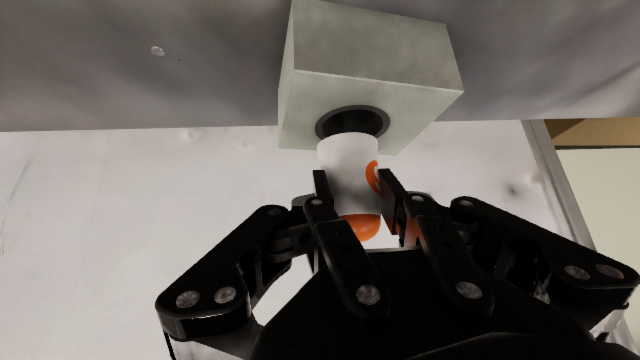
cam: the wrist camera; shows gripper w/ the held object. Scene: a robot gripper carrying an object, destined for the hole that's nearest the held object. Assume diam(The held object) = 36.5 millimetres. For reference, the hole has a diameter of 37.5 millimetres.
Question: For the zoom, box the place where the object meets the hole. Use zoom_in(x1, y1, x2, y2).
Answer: zoom_in(250, 60, 460, 270)
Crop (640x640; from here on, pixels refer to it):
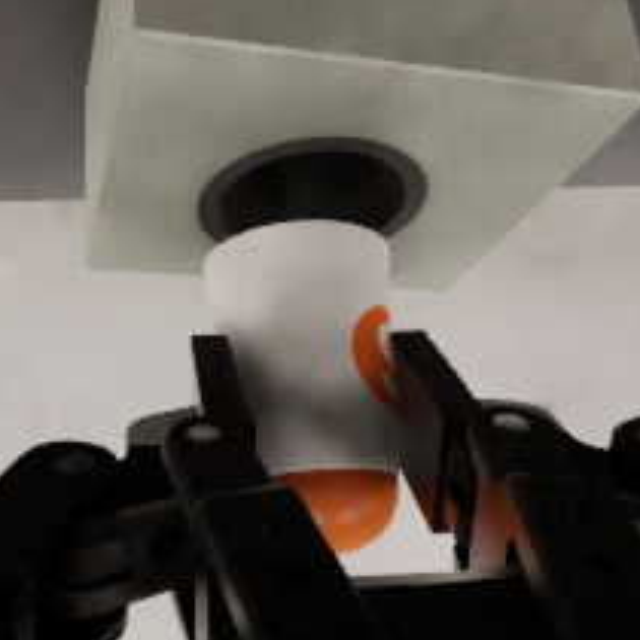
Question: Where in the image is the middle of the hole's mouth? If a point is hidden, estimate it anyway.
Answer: (311, 206)
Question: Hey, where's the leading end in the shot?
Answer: (295, 262)
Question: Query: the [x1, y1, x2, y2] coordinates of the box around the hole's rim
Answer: [217, 150, 406, 252]
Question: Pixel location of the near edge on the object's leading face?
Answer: (290, 221)
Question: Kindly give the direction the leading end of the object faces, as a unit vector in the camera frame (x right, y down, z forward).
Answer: [-0.05, -0.95, 0.31]
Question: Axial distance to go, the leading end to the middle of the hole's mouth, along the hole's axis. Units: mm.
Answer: 11.4 mm
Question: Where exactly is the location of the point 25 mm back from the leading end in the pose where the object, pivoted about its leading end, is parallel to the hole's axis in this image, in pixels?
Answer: (307, 380)
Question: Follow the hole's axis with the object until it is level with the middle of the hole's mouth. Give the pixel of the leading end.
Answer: (291, 212)
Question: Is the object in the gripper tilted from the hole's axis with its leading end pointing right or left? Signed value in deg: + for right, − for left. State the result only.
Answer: 0
